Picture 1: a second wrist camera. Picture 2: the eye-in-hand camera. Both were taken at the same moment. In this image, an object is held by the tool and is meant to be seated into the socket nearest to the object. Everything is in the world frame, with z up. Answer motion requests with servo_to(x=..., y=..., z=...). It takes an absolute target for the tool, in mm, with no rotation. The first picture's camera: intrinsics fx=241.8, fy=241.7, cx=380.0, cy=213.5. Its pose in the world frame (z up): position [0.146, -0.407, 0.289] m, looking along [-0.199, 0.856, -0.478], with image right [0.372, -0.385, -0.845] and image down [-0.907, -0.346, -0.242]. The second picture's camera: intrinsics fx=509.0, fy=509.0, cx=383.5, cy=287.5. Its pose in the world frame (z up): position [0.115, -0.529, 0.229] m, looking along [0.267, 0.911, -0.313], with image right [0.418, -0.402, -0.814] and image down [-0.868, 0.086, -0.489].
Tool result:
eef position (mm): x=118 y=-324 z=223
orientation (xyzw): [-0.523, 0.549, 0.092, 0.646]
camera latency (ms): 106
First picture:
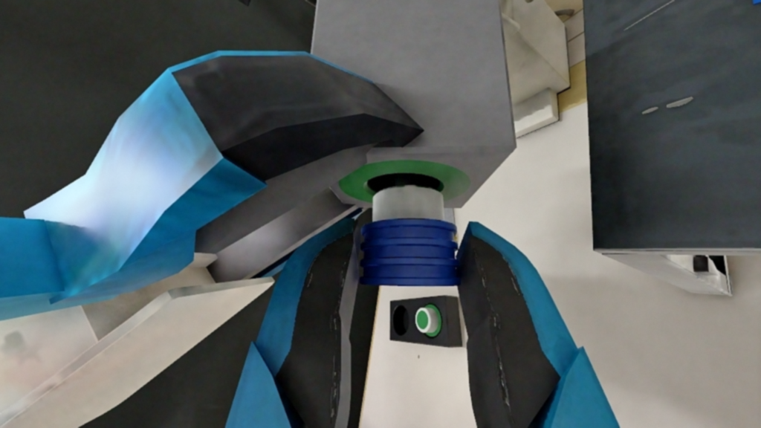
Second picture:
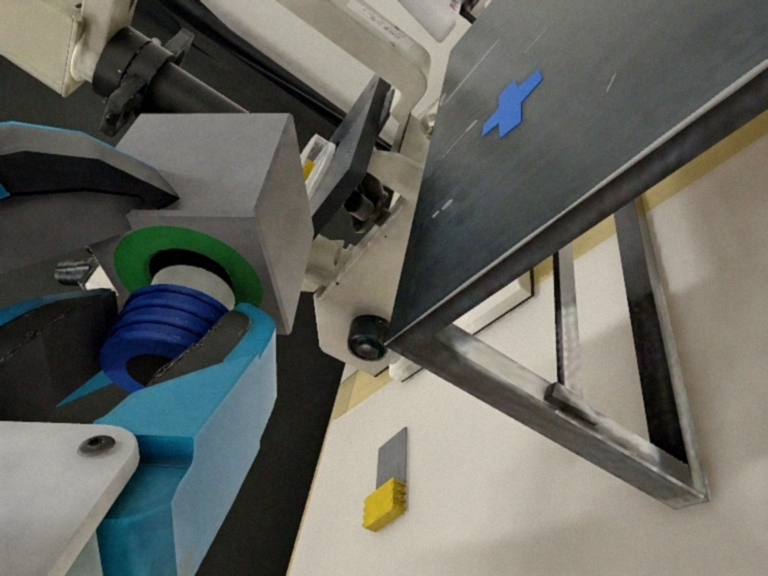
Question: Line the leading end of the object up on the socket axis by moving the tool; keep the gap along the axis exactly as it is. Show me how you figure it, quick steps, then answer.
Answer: Now at x=118 y=-324 z=223
Move by x=0 y=-1 z=4
x: 118 + 0 = 118
y: -324 - 1 = -325
z: 223 + 4 = 227
Final answer: servo_to(x=118, y=-325, z=227)
